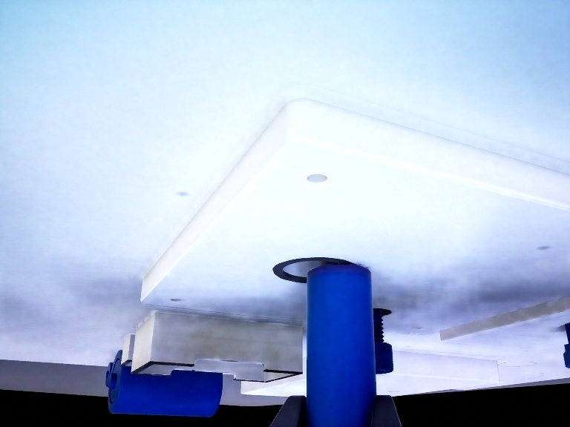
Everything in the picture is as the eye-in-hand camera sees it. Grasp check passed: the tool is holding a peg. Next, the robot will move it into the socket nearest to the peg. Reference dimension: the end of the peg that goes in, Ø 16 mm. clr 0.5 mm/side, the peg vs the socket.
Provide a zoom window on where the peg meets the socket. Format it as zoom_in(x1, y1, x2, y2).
zoom_in(240, 197, 470, 427)
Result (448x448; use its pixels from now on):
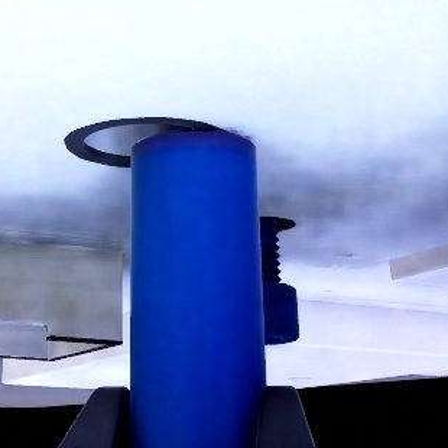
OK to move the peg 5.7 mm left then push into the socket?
Yes. It's already straight, so go ahead.
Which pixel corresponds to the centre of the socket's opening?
(148, 144)
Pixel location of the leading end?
(193, 147)
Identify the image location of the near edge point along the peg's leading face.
(193, 127)
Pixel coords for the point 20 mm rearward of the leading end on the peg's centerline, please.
(197, 305)
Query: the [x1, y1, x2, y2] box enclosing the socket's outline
[82, 123, 215, 163]
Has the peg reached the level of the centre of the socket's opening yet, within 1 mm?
Yes
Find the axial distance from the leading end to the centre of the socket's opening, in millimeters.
0.4 mm
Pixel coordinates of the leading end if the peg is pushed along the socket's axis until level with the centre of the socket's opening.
(193, 144)
